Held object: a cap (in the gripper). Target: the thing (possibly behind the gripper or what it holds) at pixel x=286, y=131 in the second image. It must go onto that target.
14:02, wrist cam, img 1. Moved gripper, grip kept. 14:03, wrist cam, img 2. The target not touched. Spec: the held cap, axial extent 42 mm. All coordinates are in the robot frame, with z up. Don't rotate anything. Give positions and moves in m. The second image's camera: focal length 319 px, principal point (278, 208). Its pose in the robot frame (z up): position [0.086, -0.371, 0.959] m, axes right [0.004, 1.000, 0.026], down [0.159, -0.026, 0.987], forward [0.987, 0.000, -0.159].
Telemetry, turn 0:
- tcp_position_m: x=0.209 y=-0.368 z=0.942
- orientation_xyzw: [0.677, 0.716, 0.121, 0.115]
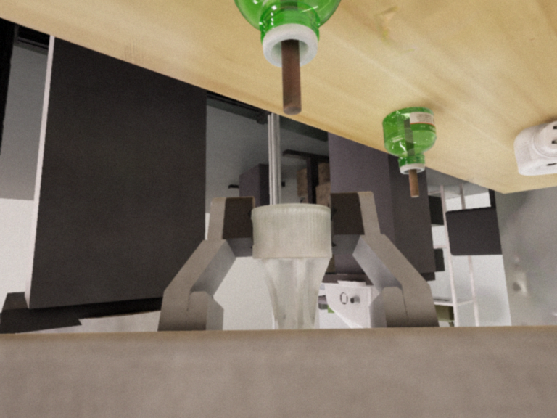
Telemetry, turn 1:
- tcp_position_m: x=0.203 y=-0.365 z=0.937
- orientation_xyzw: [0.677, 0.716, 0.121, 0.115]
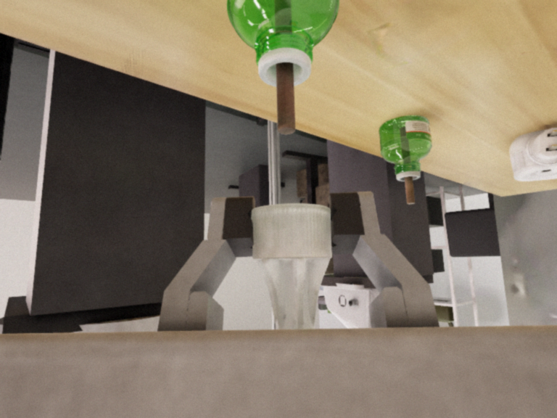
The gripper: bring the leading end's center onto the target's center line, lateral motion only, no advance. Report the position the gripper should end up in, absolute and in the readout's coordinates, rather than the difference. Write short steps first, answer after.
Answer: Now at x=0.203 y=-0.365 z=0.937
Move by x=0.003 y=0.000 z=0.000
x: 0.203 + 0.003 = 0.206
y: -0.365 + 0.000 = -0.365
z: 0.937 + 0.000 = 0.937
=> x=0.206 y=-0.365 z=0.937
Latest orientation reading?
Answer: [0.677, 0.716, 0.121, 0.115]
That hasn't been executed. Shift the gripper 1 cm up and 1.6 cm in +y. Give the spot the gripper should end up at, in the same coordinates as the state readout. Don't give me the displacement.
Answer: x=0.203 y=-0.349 z=0.947
